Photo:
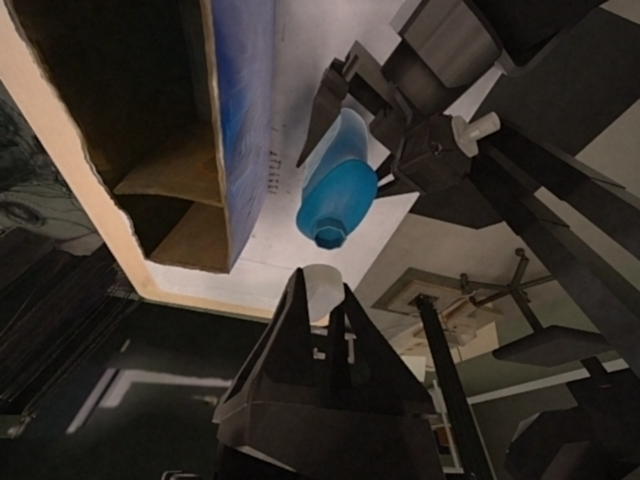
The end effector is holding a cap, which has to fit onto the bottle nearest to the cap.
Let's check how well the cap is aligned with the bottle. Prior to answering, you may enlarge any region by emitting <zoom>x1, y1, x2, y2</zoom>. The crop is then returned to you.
<zoom>260, 210, 410, 360</zoom>
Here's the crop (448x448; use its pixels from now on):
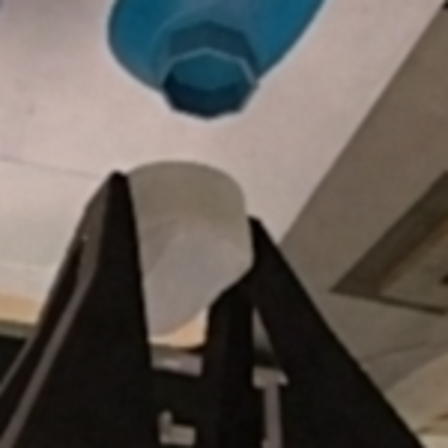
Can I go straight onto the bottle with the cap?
Not yet. Swing the cap's tail end 3.4° left, pivoting on its leading end. Shift the cap 6.1 mm right and 3.1 mm towards the camera. Then slide it straight on.
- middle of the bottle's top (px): (206,86)
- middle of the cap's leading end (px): (175,205)
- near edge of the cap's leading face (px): (176,159)
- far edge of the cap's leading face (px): (174,244)
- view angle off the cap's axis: 53.9°
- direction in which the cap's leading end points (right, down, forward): [0.00, -0.69, 0.72]
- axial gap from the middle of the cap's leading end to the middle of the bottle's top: 35.1 mm
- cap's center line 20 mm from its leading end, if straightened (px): (169,286)
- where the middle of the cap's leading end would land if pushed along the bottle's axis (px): (183,94)
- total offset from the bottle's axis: 6.9 mm
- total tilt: 3.5°
